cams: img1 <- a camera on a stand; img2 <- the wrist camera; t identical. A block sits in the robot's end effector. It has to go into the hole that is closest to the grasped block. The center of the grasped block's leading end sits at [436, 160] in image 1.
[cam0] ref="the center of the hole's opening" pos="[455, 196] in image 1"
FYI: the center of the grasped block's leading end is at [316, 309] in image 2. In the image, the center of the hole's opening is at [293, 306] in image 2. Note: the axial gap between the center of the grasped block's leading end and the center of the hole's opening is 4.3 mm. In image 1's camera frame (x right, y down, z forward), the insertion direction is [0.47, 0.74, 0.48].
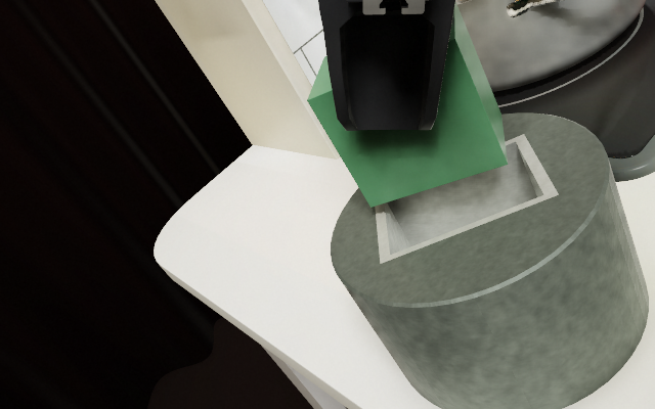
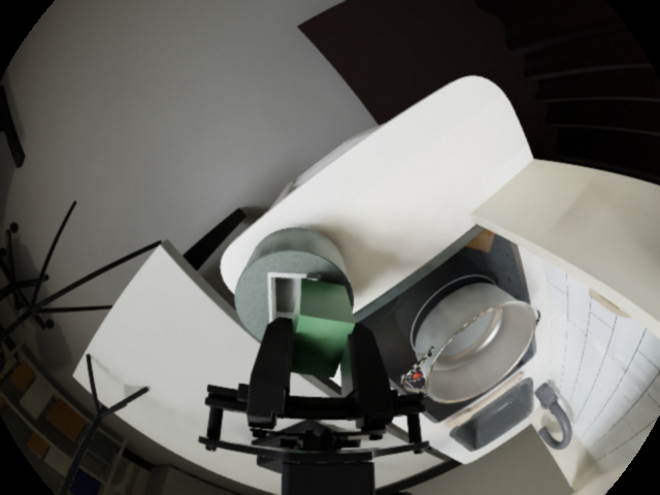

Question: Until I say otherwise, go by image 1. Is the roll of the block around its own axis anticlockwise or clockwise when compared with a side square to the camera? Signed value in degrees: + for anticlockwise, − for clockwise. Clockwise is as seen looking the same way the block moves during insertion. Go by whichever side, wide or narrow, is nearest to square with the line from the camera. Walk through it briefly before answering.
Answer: Across its leading end, its midline runs from [375, 180] to [504, 137]
Square to the camera, that would run from [375, 190] to [500, 128]
So it's rolled about 15° clockwise
Answer: -15
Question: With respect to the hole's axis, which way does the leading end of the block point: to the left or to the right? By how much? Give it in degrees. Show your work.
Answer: Leading end at [436, 160]
10 mm back along its center line: [422, 132]
If it were straight, that would be at [423, 131]
The difference has a component of 0.3 px to the left
At about 3.73 px/mm, that's 0.3 / 3.73 = 0.1 mm
Its tail end leans asin(0.1 / 10) = 1° that way, so its leading end points to the right
Answer: right, 1°
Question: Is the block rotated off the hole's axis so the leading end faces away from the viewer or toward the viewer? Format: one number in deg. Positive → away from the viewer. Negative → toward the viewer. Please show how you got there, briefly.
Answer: If it were straight, the block would be seen about 60° from end-on
It's seen about 59° from end-on
Its tail end leans 60 - 59 = 1° toward the viewer, so its leading end points away from the viewer
Answer: +1
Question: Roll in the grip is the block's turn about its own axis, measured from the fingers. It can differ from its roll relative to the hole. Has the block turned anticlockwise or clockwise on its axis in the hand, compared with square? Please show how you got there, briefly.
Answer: Across its leading end, its midline runs from [375, 180] to [504, 137]
Square in the fingers, that would run from [374, 185] to [503, 133]
So it's rolled about 7° clockwise
Answer: clockwise
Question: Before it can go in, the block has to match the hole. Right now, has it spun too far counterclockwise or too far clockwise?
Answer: clockwise
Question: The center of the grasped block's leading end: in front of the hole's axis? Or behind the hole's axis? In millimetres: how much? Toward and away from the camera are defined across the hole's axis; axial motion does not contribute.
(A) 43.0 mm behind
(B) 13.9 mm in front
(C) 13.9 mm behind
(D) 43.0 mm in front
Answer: C
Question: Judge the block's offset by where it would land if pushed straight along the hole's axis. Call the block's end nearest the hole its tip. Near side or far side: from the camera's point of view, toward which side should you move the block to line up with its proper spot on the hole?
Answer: Near side
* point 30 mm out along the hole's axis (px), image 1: [410, 102]
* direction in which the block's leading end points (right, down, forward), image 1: [0.47, 0.74, 0.49]
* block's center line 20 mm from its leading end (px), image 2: [317, 329]
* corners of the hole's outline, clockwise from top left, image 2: [271, 276], [317, 279], [313, 331], [272, 330]
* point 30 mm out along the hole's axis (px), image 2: [291, 338]
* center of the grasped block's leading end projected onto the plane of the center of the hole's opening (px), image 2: [315, 305]
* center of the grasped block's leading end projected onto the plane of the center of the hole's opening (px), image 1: [442, 171]
